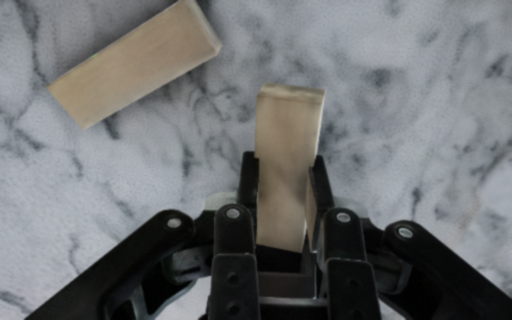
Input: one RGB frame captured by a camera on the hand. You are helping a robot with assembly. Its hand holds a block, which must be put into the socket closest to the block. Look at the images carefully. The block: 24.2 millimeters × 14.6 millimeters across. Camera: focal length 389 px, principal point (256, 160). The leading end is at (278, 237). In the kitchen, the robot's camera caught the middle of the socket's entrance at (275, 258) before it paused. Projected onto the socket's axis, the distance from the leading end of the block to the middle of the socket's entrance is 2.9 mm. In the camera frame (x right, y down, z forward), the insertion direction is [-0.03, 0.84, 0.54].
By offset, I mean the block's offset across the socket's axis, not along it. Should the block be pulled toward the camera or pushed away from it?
pulled
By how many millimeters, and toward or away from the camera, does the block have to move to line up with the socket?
11 mm toward the camera.
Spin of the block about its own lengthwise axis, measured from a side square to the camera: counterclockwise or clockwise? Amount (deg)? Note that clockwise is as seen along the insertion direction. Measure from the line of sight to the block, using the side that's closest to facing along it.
clockwise, 8°
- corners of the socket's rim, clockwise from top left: (248, 244), (303, 246), (305, 273), (246, 270)
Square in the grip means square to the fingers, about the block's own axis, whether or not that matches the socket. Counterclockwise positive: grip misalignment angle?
-13°
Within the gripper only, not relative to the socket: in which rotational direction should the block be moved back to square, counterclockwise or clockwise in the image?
Counterclockwise
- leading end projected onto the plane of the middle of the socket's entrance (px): (278, 242)
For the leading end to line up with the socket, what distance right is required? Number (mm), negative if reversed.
-1
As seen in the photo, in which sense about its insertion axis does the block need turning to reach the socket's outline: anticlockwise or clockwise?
anticlockwise
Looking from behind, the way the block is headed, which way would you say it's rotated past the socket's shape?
Clockwise.
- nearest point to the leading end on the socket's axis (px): (276, 253)
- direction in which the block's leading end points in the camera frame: [-0.03, 0.84, 0.54]
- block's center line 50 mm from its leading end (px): (286, 148)
